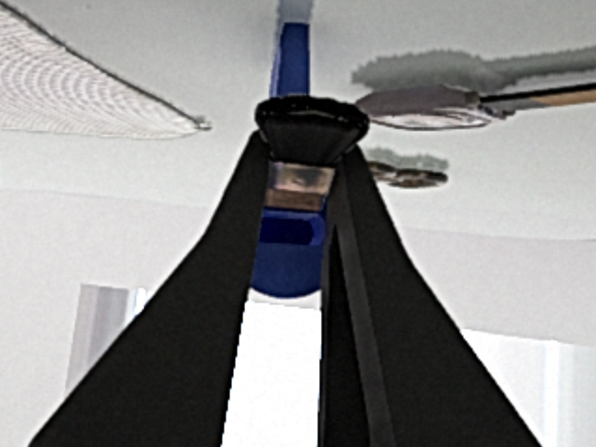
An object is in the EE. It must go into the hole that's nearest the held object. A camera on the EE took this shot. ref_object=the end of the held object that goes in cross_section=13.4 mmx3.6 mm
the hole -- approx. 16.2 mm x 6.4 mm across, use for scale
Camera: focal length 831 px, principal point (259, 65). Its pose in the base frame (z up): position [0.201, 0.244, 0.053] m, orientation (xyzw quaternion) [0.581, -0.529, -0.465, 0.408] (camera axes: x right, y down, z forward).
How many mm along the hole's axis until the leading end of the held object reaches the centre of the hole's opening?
Unclear when looking along the axis: about 0 to 18 mm. A look from the side would help.
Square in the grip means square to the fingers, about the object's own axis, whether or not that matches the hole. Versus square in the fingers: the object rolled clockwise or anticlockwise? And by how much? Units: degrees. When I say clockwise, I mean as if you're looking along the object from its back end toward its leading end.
0.5° anticlockwise
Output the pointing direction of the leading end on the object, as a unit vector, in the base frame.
[-0.95, 0.01, 0.32]
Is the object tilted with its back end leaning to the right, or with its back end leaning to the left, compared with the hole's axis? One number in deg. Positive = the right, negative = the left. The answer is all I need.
0.8
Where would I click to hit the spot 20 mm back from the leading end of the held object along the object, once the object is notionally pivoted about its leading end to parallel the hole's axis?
(302, 195)
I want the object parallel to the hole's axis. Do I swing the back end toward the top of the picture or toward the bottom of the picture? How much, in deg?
18.7° down
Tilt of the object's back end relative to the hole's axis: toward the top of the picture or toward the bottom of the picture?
Up
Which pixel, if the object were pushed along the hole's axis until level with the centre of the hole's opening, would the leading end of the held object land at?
(291, 204)
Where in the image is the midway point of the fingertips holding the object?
(301, 156)
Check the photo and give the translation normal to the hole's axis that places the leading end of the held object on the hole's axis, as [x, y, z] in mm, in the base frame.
[0.0, 0.5, 4.8]
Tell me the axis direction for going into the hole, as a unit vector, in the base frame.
[-1.00, 0.04, 0.00]
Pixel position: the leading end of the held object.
(292, 203)
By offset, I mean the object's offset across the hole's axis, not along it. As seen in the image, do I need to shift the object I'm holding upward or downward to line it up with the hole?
downward
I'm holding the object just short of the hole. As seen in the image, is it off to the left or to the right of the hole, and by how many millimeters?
To the right, 1.0 mm
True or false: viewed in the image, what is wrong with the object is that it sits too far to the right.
True
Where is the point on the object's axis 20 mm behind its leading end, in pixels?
(302, 160)
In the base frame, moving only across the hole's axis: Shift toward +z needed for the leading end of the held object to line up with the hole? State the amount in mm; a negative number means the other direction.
4.8
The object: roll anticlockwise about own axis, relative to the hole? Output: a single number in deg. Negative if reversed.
-3.4
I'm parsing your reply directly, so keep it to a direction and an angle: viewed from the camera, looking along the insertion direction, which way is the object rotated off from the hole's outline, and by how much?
clockwise 3.4°
